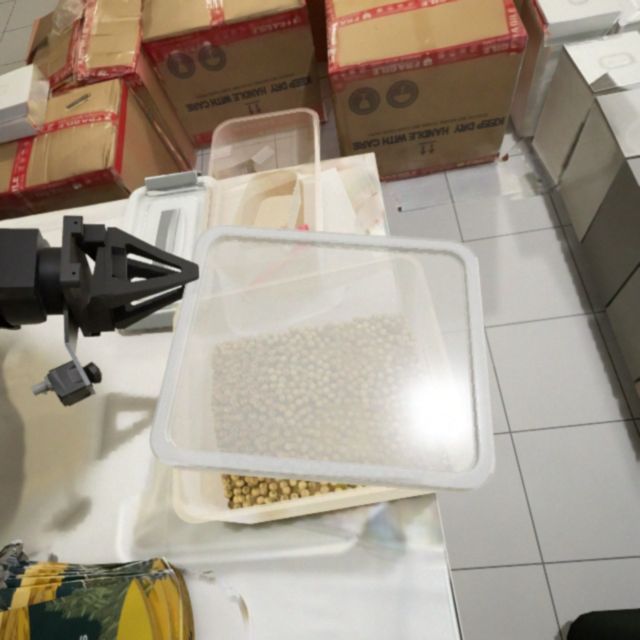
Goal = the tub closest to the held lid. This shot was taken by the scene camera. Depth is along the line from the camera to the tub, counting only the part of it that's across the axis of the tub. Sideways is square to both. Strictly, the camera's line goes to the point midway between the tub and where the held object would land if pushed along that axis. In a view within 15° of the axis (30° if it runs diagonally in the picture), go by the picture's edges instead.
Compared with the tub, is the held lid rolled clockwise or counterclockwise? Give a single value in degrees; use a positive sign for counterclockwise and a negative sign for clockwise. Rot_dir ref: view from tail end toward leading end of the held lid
-13

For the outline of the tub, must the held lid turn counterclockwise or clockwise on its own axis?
Counterclockwise

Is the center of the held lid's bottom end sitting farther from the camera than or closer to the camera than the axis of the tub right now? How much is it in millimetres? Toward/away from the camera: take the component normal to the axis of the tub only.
1 mm farther

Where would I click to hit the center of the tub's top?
[305, 375]

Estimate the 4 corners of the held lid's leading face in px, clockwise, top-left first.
[204, 234], [471, 252], [490, 496], [149, 467]

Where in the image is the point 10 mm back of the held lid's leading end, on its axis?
[328, 343]

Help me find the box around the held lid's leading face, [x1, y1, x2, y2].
[149, 234, 490, 496]

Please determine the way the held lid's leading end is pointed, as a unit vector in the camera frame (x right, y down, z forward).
[-0.01, 0.45, 0.89]

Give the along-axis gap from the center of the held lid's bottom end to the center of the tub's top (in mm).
29

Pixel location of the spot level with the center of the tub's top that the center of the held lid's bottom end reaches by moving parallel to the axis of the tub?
[333, 359]

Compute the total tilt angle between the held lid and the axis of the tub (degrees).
11
